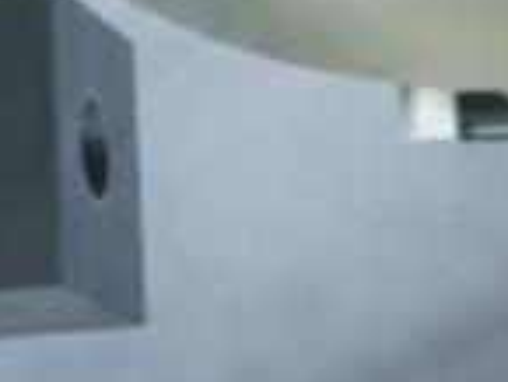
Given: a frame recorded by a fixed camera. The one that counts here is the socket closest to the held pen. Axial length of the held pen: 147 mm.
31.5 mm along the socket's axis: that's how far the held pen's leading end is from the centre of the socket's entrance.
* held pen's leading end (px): (401, 105)
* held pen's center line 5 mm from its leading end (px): (454, 104)
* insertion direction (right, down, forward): [-0.96, 0.08, 0.27]
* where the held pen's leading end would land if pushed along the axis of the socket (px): (79, 137)
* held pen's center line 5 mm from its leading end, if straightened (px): (454, 100)
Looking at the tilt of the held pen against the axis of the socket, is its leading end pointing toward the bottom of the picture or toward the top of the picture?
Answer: up
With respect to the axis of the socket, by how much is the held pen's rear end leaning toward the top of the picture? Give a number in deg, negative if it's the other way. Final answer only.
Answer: -4
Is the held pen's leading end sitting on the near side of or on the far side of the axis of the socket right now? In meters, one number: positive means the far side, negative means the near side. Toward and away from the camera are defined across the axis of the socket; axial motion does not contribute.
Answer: -0.0049
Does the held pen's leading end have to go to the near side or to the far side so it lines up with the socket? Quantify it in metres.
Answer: far side, 0.0049 m
